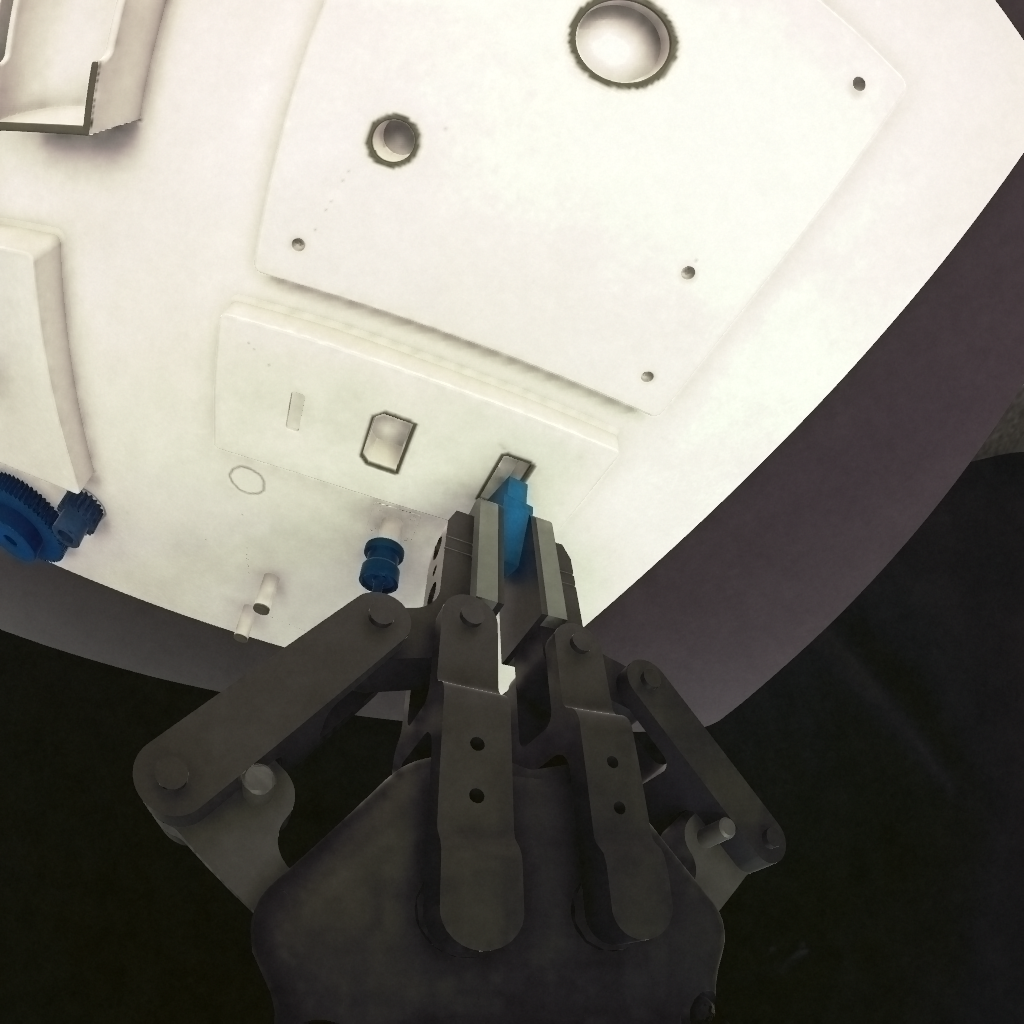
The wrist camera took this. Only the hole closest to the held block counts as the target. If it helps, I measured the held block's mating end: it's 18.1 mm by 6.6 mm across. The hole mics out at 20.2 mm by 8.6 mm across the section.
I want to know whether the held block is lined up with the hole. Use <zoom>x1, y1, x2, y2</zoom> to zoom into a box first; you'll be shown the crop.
<zoom>450, 410, 570, 530</zoom>
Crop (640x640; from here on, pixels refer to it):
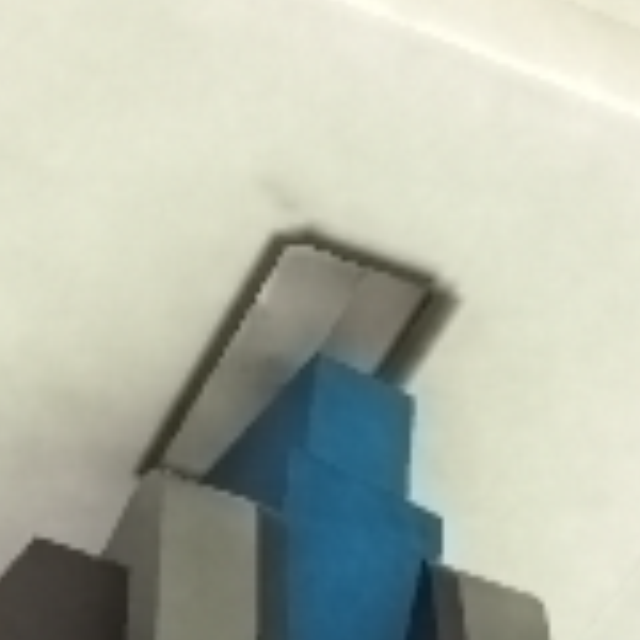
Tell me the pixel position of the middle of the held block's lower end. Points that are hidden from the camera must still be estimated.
(284, 460)
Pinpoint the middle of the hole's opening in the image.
(288, 387)
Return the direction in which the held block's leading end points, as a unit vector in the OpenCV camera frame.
[0.07, -0.77, 0.63]
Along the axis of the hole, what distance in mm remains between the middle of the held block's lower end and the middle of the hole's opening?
3.5 mm
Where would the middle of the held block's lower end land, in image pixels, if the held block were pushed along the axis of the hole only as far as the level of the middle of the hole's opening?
(287, 415)
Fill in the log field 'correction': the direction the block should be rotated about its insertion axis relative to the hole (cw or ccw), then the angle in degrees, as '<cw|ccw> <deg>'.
ccw 7
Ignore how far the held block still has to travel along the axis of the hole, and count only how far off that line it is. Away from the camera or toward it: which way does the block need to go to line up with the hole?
toward
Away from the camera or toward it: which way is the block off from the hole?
away
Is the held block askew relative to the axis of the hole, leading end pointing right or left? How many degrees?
3° right
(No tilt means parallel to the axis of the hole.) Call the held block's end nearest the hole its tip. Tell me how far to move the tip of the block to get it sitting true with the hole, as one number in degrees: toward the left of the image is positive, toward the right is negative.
3°
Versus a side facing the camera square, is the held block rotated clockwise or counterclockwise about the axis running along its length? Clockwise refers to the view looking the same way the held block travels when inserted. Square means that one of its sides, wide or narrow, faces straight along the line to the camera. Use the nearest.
clockwise
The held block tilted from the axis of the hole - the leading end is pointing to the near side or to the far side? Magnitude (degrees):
3° to the near side
